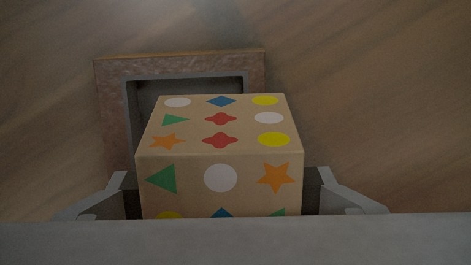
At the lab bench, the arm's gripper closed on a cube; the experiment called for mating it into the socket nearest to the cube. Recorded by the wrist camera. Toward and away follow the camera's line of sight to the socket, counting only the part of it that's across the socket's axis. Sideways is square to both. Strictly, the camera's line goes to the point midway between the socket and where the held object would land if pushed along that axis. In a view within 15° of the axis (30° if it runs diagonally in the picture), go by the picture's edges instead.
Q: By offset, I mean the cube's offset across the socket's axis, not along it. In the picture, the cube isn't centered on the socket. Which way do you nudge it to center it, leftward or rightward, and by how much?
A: Leftward, 18 mm
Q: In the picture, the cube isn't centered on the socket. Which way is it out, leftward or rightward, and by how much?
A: Rightward, 18 mm
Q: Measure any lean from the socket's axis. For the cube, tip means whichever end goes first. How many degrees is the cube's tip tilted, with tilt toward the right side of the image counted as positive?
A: -6°
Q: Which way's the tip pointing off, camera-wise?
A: Toward the camera.
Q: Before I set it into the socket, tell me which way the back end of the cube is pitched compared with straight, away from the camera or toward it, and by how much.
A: Away from the camera by 9°
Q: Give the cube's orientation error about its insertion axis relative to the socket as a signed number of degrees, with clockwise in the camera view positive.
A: 2°
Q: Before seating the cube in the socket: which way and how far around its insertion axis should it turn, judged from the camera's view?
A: counterclockwise 2°
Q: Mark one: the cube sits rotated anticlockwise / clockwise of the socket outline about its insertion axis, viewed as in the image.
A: clockwise
